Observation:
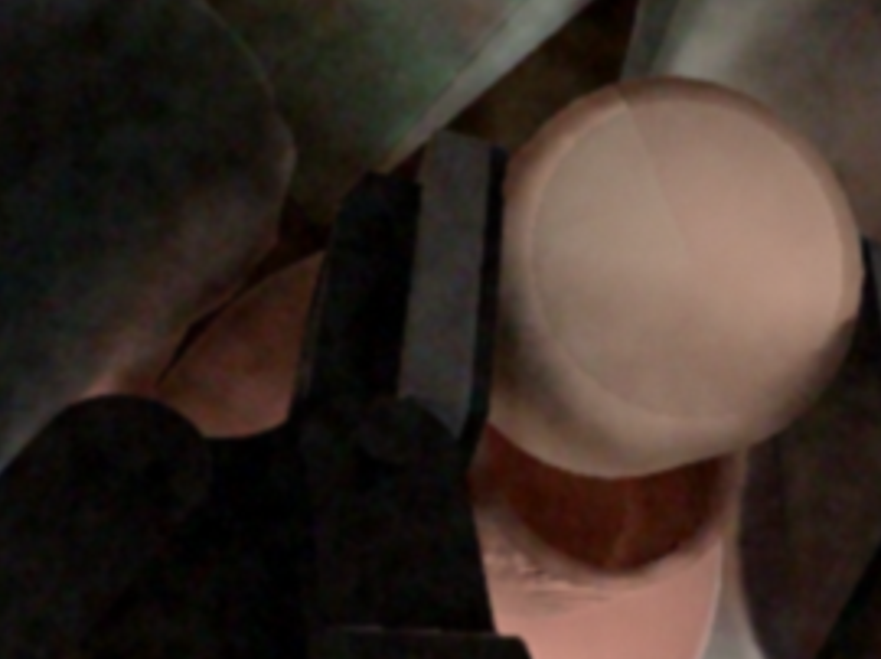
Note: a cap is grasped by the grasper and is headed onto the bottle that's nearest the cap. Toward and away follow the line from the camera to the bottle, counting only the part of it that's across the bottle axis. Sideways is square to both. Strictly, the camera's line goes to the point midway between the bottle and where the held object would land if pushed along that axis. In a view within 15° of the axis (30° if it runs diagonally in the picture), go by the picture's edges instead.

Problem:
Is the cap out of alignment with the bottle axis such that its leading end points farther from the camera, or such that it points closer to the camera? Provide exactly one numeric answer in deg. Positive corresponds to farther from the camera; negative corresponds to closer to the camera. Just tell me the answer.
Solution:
10

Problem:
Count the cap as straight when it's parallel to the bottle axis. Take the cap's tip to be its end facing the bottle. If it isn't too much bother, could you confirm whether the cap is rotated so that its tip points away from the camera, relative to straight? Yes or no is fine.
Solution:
Yes
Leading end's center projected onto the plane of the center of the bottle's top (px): [589, 318]

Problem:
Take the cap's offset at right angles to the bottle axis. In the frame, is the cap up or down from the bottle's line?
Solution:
It's up from the line in the frame.

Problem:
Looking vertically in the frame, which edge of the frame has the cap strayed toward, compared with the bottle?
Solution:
The top edge
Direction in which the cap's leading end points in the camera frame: [-0.18, 0.24, 0.95]

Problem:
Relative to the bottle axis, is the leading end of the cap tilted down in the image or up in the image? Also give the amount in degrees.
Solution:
1° up
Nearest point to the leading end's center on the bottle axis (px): [631, 424]
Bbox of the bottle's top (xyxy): [467, 290, 746, 588]
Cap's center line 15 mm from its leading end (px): [650, 280]
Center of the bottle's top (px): [609, 436]
